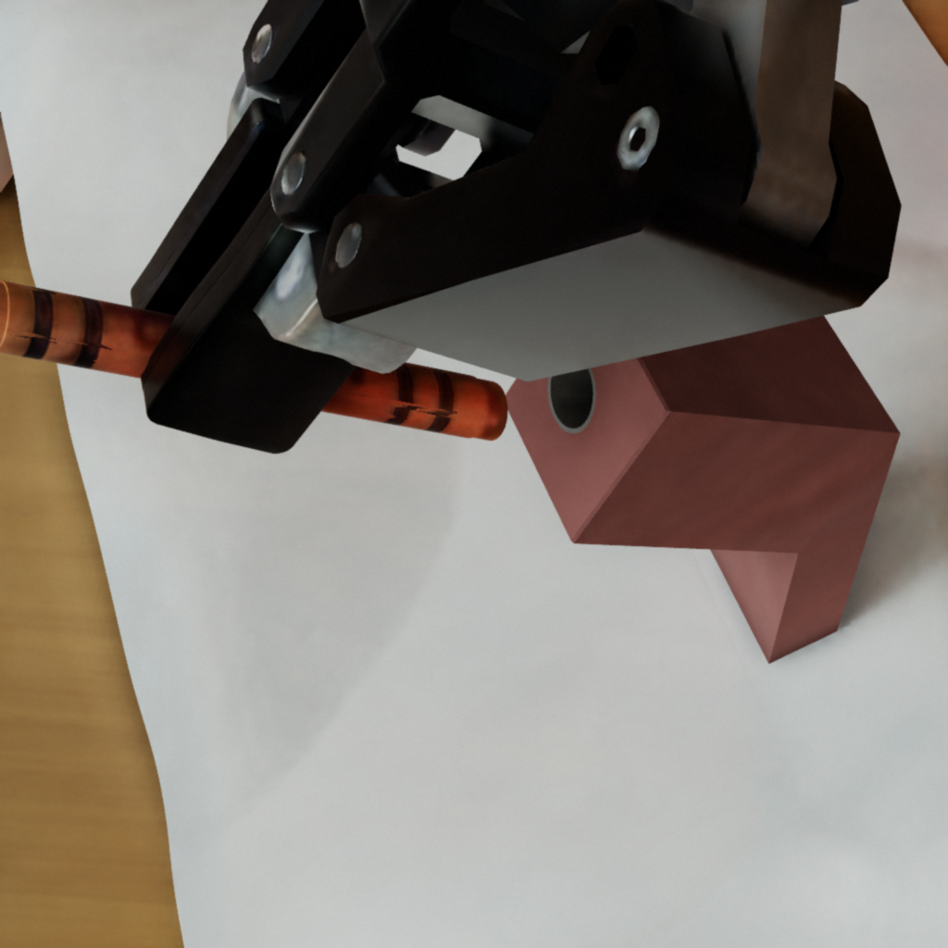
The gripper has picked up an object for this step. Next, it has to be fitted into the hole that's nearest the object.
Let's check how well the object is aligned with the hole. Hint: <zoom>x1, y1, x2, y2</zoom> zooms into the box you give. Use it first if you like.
<zoom>230, 150, 740, 660</zoom>
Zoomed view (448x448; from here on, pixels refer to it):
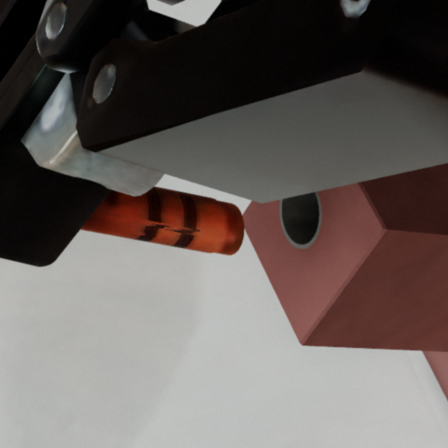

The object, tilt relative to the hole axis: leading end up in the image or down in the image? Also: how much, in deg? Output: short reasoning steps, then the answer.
Leading end at (233, 229)
20 mm back along its center line: (126, 209)
If it were straight, that would be at (129, 220)
The difference has a component of 10.9 px up in the image
At about 6.27 px/mm, that's 10.9 / 6.27 = 1.7 mm
Its back end leans asin(1.7 / 20) = 5° that way, so its leading end points down in the image
Answer: 5 deg down

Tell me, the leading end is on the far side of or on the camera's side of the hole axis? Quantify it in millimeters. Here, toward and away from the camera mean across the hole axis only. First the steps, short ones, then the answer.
Leading end at (233, 229), hole at (300, 211)
Gap along the axis ≈ 18.7 mm
Pushed straight in, it lands at (322, 237)
Its miss has a component of 25.0 px towards the camera
Scale that way ≈ 3.44 px/mm
Offset = 25.0 / 3.44 = 7.3 mm
Answer: 7.3 mm to the camera's side

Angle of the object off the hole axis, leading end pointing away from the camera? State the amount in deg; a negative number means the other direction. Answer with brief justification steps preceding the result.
If it were straight, the object would be seen about 56° from end-on
It's seen about 61° from end-on
Its back end leans 61 - 56 = 5° away from the camera, so its leading end points towards the camera
Answer: -5
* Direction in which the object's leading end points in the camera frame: [0.86, 0.15, 0.48]
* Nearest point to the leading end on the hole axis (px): (211, 202)
